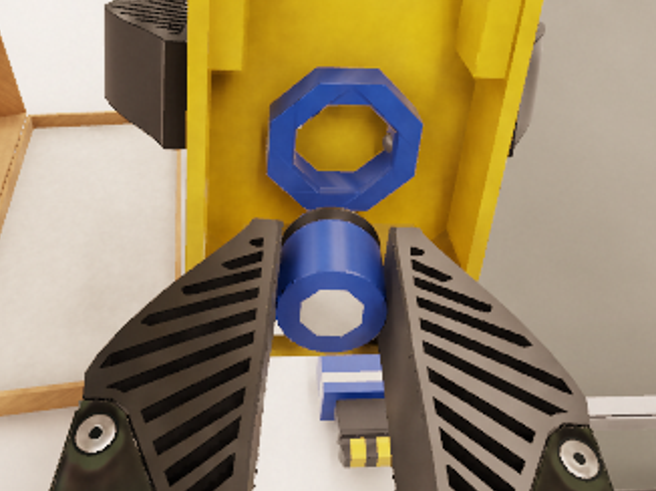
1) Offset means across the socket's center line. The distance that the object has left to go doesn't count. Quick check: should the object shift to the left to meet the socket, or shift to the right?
It should shift to the right.
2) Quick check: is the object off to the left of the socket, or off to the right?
It's off to the left.
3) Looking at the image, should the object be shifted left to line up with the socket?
No
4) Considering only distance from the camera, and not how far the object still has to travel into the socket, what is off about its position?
It is too far from the camera
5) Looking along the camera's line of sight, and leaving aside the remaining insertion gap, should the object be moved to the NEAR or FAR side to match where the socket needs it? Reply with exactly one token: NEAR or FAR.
NEAR
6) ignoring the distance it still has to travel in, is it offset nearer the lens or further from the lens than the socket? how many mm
further from the lens, 11.5 mm
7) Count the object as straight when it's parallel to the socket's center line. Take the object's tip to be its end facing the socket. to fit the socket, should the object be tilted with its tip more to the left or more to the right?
left
